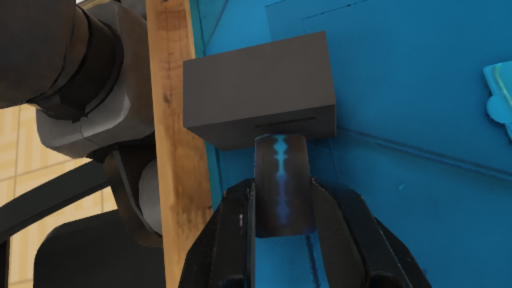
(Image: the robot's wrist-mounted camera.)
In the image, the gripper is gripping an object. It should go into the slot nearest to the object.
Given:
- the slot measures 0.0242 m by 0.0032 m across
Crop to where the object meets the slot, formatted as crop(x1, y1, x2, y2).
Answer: crop(170, 60, 380, 270)
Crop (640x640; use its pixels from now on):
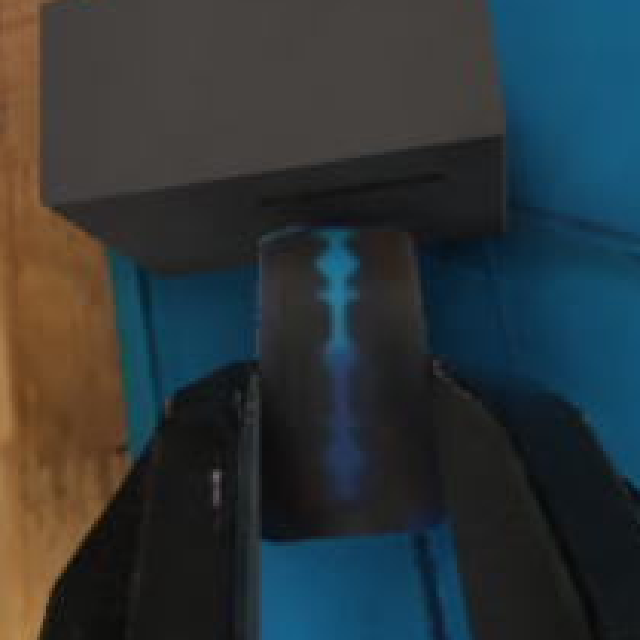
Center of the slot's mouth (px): (349, 190)
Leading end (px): (336, 225)
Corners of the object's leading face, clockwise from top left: (263, 224), (408, 223), (408, 226), (264, 228)
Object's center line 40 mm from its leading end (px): (346, 533)
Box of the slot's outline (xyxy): [256, 171, 444, 207]
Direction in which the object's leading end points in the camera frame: [0.00, -0.91, 0.42]
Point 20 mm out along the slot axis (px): (364, 341)
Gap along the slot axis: 3 mm
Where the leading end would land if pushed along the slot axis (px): (334, 204)
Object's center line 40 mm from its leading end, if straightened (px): (364, 535)
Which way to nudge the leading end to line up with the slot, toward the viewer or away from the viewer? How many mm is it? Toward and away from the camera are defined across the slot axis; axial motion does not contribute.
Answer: Toward, 5 mm
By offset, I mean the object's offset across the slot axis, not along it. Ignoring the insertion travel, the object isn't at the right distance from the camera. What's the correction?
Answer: Bring it closer to the camera.
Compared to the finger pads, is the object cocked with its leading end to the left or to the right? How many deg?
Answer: Right, 2 degrees
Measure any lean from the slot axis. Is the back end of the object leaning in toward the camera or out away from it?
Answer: toward
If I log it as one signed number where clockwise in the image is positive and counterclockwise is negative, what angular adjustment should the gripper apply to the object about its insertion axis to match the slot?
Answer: -14°
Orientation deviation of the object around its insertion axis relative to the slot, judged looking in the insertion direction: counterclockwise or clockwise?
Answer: clockwise
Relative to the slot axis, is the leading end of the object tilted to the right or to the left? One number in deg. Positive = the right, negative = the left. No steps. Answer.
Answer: +3
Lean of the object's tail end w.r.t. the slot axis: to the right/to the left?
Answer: Left
